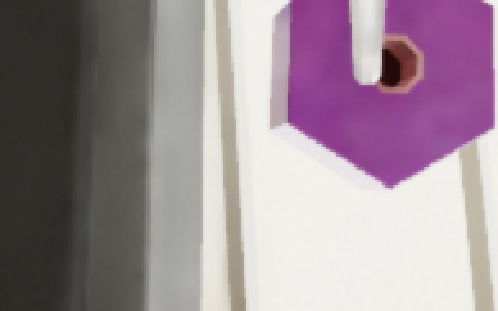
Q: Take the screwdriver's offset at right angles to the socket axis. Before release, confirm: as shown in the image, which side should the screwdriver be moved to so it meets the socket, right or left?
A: Right

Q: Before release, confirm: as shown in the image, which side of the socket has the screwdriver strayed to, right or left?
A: Left

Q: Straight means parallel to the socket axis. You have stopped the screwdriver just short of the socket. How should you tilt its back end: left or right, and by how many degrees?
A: Right, 11.2°

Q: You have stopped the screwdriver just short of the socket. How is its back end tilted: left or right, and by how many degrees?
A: Left, 11.2°

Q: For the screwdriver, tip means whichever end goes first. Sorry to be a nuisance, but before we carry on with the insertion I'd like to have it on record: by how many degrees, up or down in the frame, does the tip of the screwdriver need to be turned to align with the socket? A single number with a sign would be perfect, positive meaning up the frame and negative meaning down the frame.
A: +9.2°

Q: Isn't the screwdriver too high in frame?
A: No

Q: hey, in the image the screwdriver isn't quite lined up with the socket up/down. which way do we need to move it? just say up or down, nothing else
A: up

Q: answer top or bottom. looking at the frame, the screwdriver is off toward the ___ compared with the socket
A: bottom
